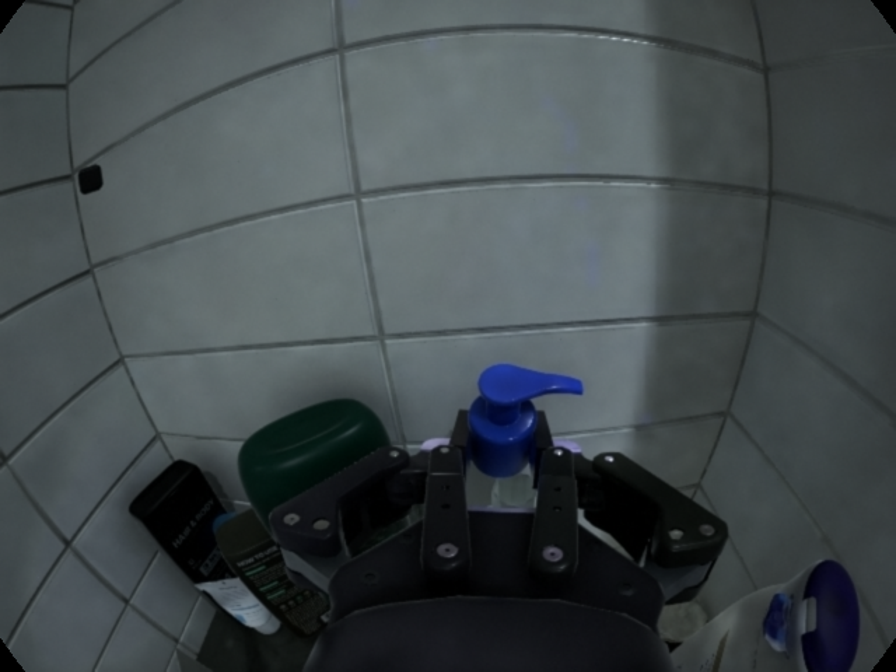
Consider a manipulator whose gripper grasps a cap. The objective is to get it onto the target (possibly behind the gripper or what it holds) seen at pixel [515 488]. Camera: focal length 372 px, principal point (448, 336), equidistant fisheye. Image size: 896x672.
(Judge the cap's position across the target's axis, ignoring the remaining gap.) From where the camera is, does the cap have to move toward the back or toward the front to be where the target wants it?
front

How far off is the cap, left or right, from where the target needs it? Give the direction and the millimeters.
7 mm left

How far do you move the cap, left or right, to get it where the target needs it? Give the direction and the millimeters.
7 mm right

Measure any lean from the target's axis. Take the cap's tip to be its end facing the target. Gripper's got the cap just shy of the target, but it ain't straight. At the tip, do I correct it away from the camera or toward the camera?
Toward

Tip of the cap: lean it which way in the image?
Right
